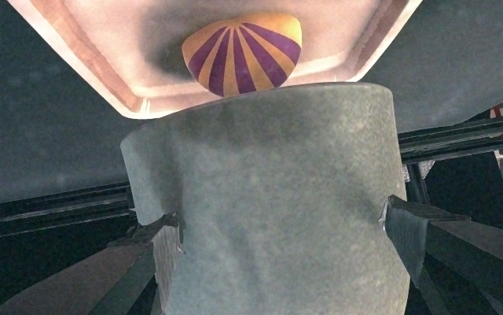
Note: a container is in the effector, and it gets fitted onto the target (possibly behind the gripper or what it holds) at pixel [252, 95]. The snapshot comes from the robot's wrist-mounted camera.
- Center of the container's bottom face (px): (257,122)
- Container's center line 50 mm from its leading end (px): (276,228)
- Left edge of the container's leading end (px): (128,147)
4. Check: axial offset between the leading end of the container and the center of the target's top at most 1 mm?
No
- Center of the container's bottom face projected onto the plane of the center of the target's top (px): (253,99)
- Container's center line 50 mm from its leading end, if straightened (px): (276,228)
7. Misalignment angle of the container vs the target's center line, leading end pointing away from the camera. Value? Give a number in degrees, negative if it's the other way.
-5
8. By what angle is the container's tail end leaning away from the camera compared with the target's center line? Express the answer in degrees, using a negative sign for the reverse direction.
5
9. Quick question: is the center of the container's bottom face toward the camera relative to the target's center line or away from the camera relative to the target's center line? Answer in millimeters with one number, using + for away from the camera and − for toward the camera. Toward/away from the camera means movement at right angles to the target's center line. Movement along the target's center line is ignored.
6.1
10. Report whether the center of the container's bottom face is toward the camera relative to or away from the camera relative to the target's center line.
Away
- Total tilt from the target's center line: 5°
